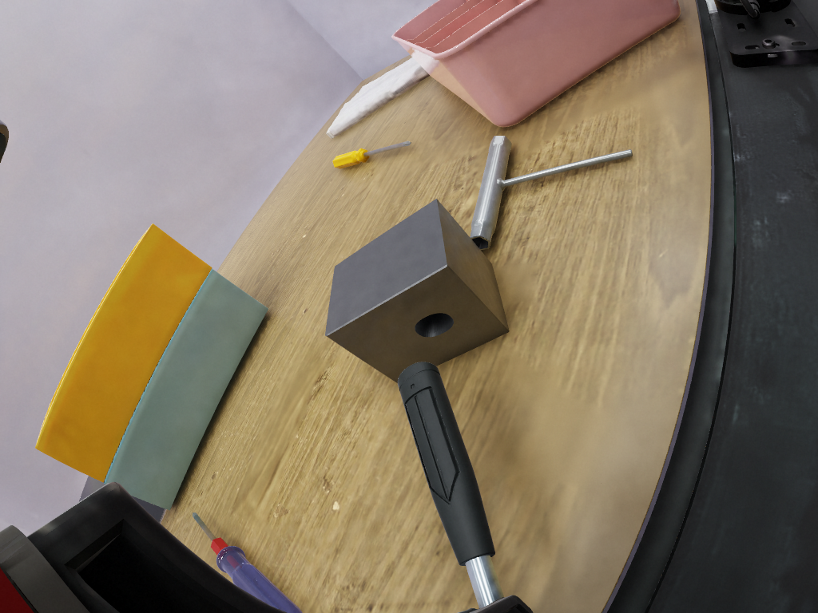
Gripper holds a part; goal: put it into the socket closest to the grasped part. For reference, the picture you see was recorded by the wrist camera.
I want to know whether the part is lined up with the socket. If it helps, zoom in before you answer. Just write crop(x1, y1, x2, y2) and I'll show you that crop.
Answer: crop(260, 270, 520, 530)
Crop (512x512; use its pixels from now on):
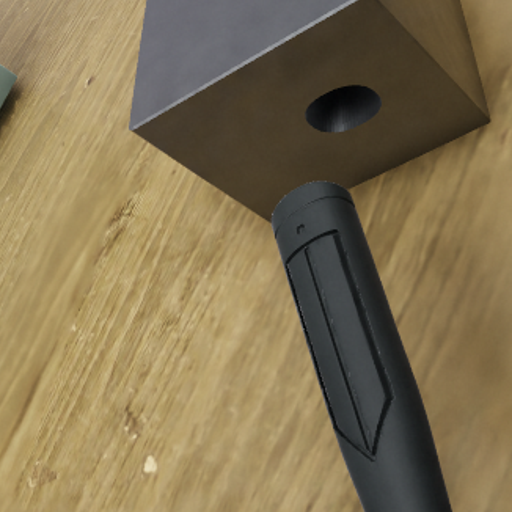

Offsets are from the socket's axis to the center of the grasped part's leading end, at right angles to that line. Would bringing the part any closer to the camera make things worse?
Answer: Yes

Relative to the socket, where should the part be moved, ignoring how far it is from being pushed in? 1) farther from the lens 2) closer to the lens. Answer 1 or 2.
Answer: 1

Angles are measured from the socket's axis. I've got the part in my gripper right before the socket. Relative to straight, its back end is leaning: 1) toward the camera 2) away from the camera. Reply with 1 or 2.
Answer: 1

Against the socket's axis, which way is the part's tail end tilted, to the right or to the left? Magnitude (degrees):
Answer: Right, 11°

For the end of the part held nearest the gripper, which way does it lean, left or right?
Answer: right
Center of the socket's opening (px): (343, 109)
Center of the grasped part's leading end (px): (309, 203)
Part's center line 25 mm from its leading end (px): (338, 296)
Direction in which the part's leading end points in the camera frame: [-0.22, -0.63, 0.74]
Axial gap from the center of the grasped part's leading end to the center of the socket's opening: 28.7 mm
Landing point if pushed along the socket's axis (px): (303, 103)
